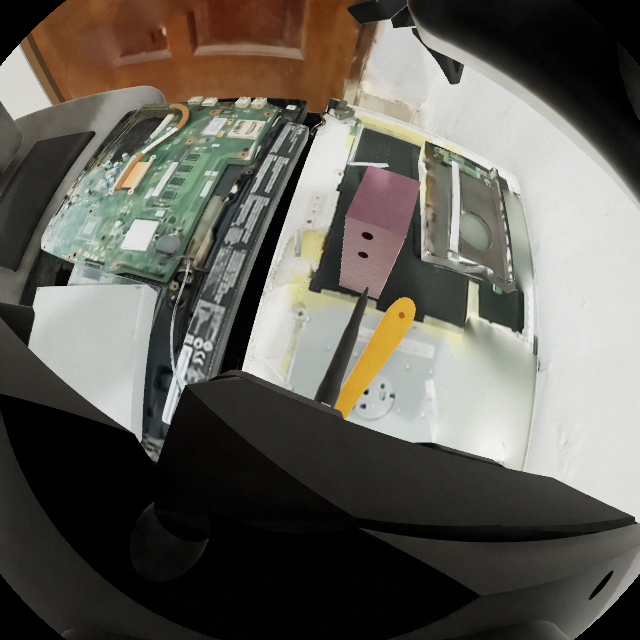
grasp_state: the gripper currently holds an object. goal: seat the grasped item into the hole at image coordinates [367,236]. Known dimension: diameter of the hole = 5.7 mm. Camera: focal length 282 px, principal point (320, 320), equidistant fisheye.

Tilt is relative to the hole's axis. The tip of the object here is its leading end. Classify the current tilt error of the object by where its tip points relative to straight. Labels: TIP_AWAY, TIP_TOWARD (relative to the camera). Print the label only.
TIP_AWAY
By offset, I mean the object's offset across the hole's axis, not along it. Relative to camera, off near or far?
Far
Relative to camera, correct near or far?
Near
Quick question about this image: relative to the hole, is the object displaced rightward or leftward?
It's displaced rightward.
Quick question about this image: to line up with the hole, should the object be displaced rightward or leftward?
It should be displaced leftward.
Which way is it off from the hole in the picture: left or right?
Right
